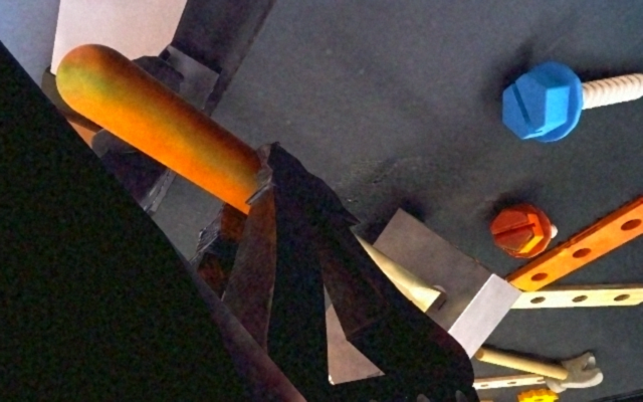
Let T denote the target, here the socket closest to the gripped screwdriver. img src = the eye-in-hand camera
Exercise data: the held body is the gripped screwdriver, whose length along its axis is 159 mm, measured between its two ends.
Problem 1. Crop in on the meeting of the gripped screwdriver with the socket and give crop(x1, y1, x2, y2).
crop(360, 220, 520, 380)
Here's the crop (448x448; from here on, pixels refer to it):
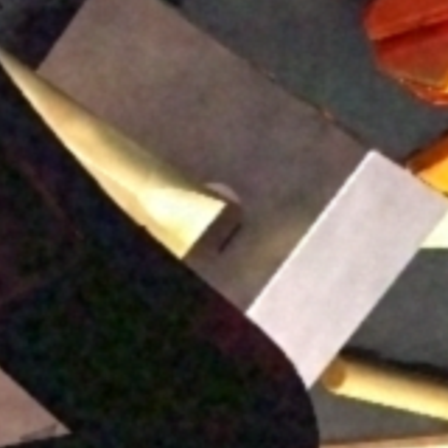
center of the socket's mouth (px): [206, 224]
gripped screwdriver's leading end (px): [199, 227]
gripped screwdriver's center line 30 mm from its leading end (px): [82, 149]
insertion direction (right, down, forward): [0.77, 0.44, 0.46]
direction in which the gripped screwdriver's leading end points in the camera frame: [0.74, 0.52, 0.43]
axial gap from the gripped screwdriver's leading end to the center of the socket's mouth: 10.5 mm
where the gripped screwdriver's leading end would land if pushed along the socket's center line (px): [237, 246]
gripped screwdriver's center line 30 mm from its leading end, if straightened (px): [75, 166]
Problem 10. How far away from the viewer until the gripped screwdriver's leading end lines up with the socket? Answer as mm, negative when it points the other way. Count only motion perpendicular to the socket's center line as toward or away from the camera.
+7.5
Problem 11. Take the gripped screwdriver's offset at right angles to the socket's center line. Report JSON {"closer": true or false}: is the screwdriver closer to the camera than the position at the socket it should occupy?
{"closer": true}
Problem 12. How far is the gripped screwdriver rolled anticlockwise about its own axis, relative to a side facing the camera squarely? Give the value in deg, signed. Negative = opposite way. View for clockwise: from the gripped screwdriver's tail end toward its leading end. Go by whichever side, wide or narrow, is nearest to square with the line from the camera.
-9.4
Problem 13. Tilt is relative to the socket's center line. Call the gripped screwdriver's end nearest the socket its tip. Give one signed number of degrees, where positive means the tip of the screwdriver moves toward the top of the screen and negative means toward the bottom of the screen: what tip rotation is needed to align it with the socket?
5.1
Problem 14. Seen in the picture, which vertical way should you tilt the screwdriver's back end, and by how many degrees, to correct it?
Down, 5.1°
